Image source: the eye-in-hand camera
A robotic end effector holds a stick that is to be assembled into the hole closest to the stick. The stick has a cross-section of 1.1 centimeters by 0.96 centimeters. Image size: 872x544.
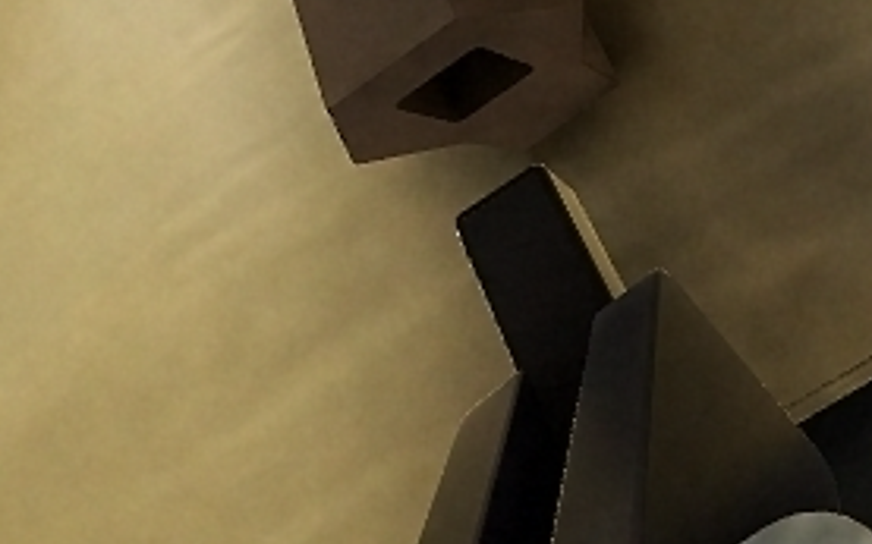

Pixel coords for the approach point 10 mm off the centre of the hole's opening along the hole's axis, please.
[504, 177]
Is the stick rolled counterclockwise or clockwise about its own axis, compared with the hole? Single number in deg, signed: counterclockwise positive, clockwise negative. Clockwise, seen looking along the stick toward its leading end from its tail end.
-13
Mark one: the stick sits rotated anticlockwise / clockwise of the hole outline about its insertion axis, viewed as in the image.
clockwise
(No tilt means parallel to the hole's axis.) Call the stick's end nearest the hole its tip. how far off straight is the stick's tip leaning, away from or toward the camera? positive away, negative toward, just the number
+4°
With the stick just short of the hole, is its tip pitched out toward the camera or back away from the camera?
Back away from the camera
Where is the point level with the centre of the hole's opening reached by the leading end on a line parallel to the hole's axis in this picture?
[467, 87]
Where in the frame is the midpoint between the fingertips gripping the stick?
[637, 431]
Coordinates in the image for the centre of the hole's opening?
[467, 87]
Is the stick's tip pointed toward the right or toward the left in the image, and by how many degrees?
Toward the left, 3°
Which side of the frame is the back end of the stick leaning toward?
Right
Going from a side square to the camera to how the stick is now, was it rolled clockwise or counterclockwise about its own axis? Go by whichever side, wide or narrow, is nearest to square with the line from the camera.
counterclockwise
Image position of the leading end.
[513, 200]
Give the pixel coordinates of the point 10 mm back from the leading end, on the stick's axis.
[561, 301]
